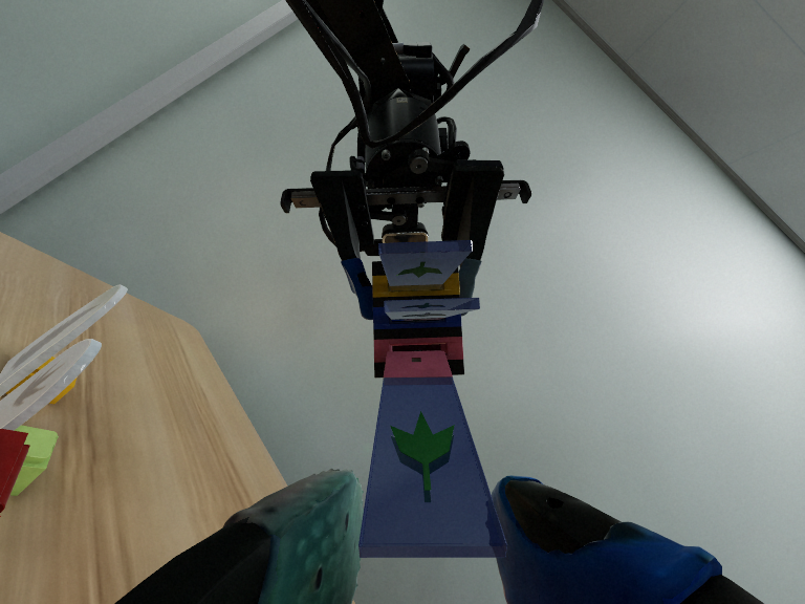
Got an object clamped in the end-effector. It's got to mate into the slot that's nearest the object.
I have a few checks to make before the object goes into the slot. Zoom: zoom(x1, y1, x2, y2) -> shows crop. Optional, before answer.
zoom(170, 124, 650, 604)
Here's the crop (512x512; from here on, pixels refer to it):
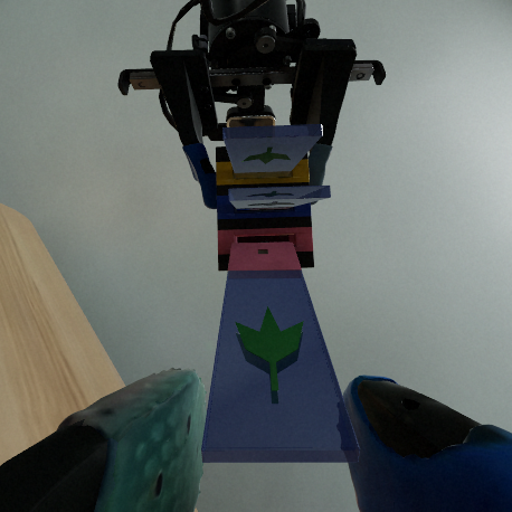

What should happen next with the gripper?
Tilt the object's tail end 21° toward the top of the picture, pivoting on its leading end. Shift the object 0.21 cm to the right and 0.16 cm toward the top of the picture. Then slide it straight in.

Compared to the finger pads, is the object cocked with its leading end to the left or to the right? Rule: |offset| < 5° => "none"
none

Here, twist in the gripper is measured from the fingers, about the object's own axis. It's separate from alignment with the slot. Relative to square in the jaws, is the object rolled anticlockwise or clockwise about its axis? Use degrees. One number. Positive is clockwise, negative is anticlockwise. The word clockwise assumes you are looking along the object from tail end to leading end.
0
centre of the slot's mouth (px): (265, 240)
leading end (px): (262, 246)
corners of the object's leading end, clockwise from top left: (231, 242), (292, 241), (292, 249), (231, 250)
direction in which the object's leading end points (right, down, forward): [0.01, -0.26, 0.97]

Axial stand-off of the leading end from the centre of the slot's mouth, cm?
Hard to tell when looking along the axis: probably 0.00 to 1.40 cm. A look from the side would help.
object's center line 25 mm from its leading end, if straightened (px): (265, 253)
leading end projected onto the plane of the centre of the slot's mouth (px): (261, 244)
